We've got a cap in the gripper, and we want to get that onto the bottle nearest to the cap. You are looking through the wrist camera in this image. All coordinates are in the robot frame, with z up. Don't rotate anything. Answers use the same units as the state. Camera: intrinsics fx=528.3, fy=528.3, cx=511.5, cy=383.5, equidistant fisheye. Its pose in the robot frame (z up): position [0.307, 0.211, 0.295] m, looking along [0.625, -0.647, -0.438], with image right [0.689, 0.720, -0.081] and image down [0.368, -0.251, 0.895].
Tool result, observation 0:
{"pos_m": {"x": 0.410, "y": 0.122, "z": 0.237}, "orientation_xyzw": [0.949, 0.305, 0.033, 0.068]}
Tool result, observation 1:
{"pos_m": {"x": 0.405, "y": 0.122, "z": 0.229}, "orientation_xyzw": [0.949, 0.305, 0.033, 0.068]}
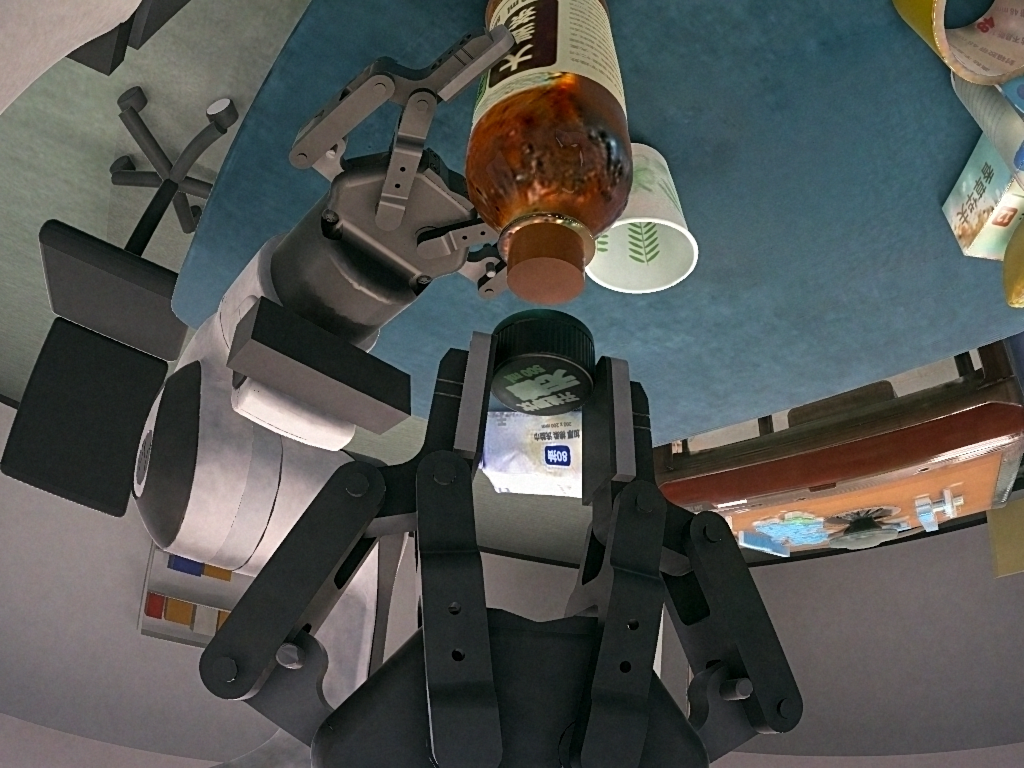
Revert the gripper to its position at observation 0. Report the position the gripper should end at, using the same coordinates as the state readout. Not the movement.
{"x": 0.410, "y": 0.122, "z": 0.237}

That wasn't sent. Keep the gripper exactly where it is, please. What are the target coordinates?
{"x": 0.405, "y": 0.122, "z": 0.229}

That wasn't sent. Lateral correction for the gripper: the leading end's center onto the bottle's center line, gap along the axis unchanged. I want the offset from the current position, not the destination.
{"x": 0.000, "y": 0.000, "z": 0.000}
